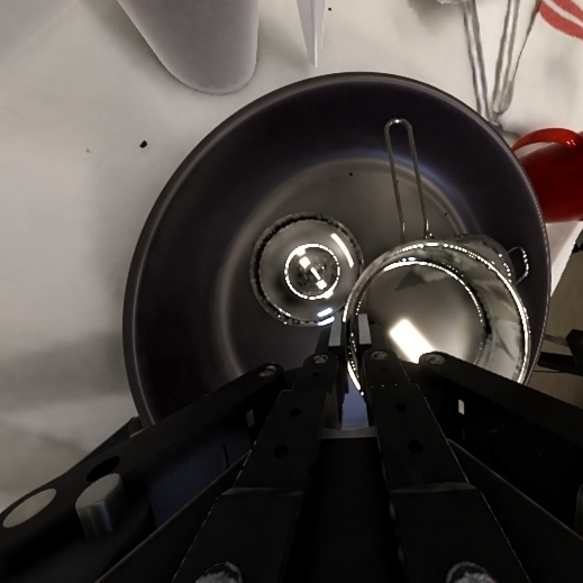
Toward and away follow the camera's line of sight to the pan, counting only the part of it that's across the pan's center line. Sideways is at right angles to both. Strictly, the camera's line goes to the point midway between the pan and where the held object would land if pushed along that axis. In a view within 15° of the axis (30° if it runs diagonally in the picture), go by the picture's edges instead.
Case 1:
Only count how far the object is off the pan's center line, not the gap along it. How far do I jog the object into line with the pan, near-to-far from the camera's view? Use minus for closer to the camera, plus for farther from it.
+3.0 mm

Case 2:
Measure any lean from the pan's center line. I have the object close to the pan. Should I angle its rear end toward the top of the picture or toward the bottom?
Bottom

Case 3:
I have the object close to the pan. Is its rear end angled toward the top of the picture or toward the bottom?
Top

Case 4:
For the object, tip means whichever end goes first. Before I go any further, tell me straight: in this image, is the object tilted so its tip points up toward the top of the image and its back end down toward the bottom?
No

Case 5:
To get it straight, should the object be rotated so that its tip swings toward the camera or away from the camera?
Toward the camera

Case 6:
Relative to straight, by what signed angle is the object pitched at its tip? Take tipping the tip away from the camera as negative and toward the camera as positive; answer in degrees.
-19°
